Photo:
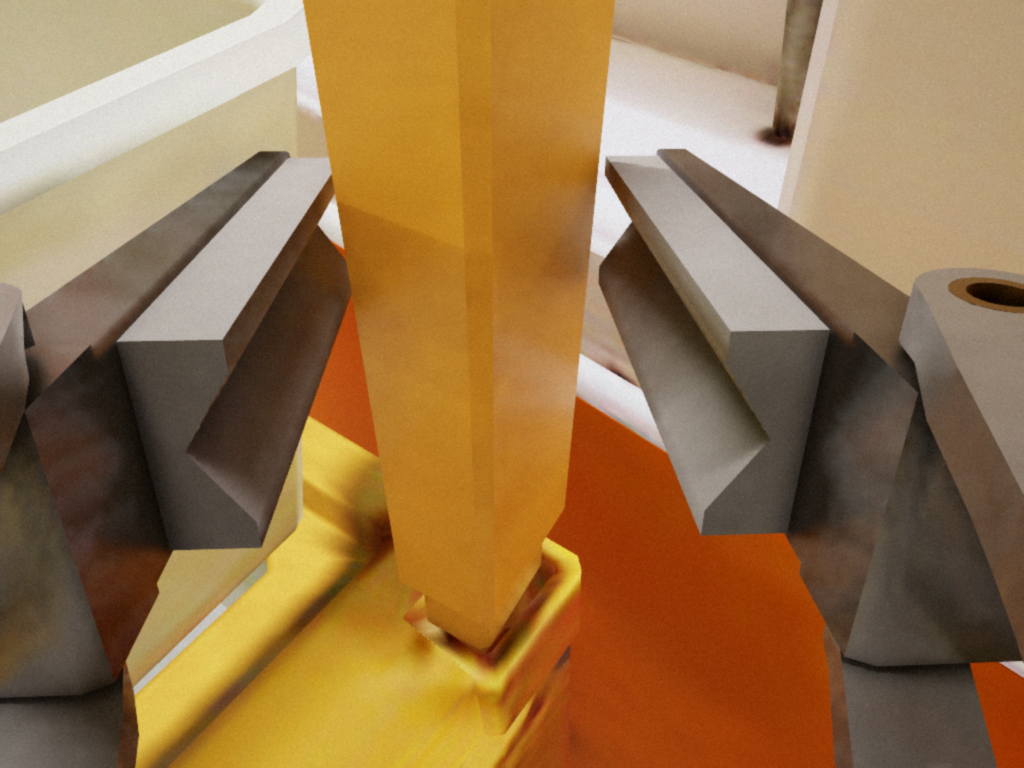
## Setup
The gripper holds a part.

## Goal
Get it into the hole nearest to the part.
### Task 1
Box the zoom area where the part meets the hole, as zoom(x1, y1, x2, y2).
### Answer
zoom(200, 178, 790, 768)
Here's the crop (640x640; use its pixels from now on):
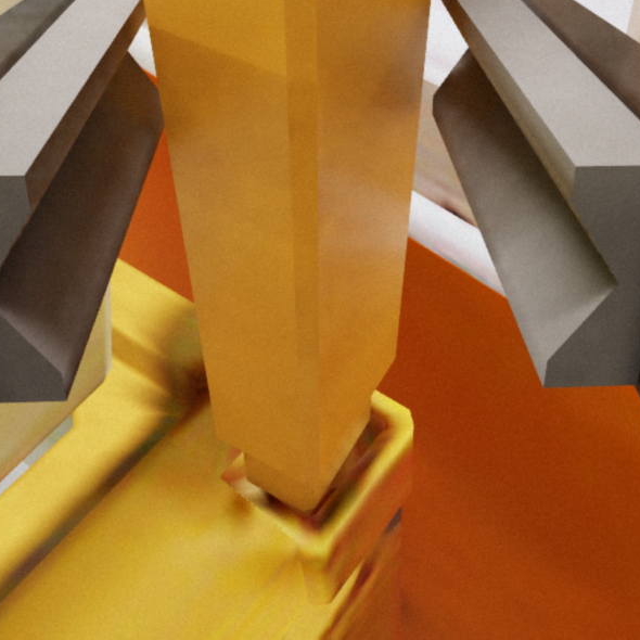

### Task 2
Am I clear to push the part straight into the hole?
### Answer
No. Tilt the part's top 3 deg left, pivoting on its leading end. Roll it 7 deg clockwise, as seen from its top. Shift the part 2 mm right. Then slide it straight in.

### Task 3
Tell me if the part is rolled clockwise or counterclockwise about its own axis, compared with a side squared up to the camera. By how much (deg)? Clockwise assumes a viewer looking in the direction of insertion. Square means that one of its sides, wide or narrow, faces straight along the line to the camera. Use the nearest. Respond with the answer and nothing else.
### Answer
32 deg clockwise

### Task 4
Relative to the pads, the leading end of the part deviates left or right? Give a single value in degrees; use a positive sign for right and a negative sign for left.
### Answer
0

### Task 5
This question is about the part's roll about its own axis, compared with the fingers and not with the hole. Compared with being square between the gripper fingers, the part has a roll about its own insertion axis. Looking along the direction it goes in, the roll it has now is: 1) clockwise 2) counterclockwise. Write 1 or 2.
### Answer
1

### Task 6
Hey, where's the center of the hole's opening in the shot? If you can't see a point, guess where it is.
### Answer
[318, 447]

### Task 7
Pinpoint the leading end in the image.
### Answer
[309, 444]

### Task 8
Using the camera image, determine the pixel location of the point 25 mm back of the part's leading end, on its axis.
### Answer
[307, 372]

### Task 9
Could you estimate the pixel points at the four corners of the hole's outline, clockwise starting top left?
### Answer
[324, 381], [390, 420], [310, 522], [242, 475]

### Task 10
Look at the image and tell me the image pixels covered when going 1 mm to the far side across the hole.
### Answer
4.4

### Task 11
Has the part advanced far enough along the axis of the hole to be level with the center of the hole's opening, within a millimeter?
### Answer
yes

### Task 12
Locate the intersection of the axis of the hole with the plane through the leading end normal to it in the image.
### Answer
[317, 444]

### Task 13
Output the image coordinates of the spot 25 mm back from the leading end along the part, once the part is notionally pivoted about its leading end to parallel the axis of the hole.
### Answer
[299, 371]

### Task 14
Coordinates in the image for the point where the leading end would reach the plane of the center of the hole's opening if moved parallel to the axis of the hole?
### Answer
[309, 446]

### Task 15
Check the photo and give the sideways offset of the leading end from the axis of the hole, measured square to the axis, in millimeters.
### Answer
2
